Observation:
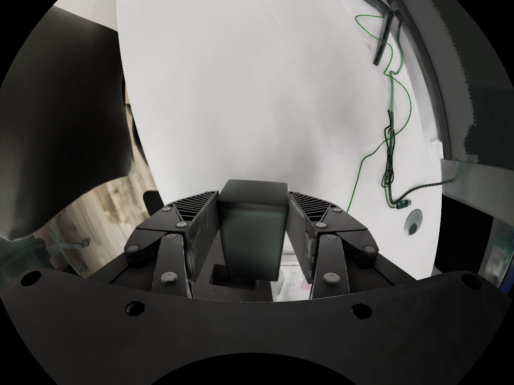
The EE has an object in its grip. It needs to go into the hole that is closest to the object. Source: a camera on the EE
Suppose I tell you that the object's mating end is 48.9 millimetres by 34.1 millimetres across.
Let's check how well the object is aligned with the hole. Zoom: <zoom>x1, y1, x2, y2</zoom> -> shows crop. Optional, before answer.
<zoom>180, 140, 390, 350</zoom>
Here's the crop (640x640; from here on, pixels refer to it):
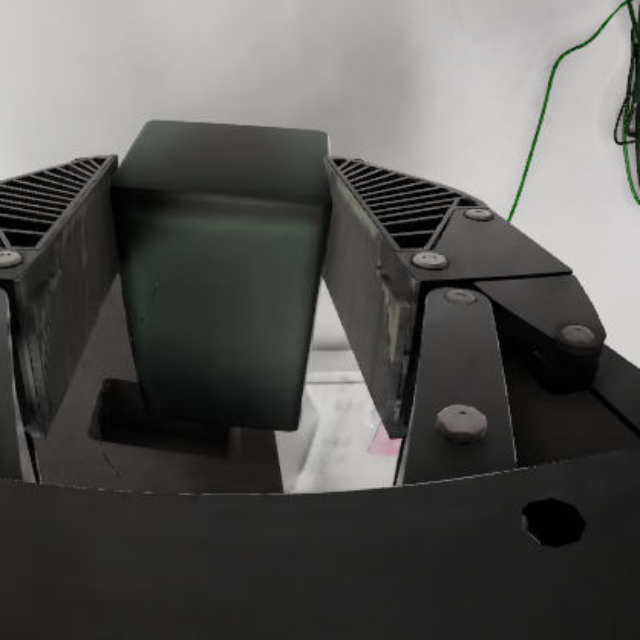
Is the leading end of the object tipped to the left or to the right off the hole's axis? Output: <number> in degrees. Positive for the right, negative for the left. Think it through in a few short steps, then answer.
Leading end at (227, 386)
50 mm back along its center line: (228, 274)
If it were straight, that would be at (256, 248)
The difference has a component of 24.7 px to the left
At about 3.58 px/mm, that's 24.7 / 3.58 = 6.9 mm
Its rear end leans asin(6.9 / 50) = 8° that way, so its leading end points to the right
Final answer: 8
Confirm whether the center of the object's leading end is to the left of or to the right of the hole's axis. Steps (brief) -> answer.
Leading end at (227, 386), hole at (167, 416)
Gap along the axis ≈ 19.6 mm
Pushed straight in, it lands at (217, 430)
Its miss has a component of 52.1 px to the right
Scale that way ≈ 2.92 px/mm
Offset = 52.1 / 2.92 = 17.8 mm
Final answer: right
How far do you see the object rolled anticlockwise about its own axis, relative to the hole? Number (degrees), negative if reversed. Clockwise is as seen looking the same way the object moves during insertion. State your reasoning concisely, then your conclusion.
Across its leading end, its midline runs from (156, 378) to (300, 392)
Matched to the hole, that would run from (155, 385) to (299, 385)
So it's rolled about 7° clockwise
Final answer: -7
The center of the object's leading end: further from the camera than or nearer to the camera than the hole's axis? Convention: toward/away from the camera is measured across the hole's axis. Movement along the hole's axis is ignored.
nearer
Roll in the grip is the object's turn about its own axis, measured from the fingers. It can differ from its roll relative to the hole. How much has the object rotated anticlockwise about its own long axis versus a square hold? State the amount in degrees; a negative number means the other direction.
-8
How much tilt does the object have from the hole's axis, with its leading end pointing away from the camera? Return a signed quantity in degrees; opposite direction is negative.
18
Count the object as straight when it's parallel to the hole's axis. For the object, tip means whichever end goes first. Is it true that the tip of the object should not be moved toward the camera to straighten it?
No
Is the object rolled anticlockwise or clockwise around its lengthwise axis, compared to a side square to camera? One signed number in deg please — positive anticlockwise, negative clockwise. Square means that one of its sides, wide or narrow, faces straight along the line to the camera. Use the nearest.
-7
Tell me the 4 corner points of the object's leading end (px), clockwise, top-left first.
(166, 341), (301, 354), (297, 434), (145, 418)
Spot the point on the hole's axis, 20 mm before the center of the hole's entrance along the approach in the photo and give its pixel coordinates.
(174, 371)
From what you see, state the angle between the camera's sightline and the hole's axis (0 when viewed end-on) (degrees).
51°
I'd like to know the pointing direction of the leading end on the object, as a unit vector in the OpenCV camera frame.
[-0.01, 0.86, 0.52]
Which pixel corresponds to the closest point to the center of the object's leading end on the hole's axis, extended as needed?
(174, 372)
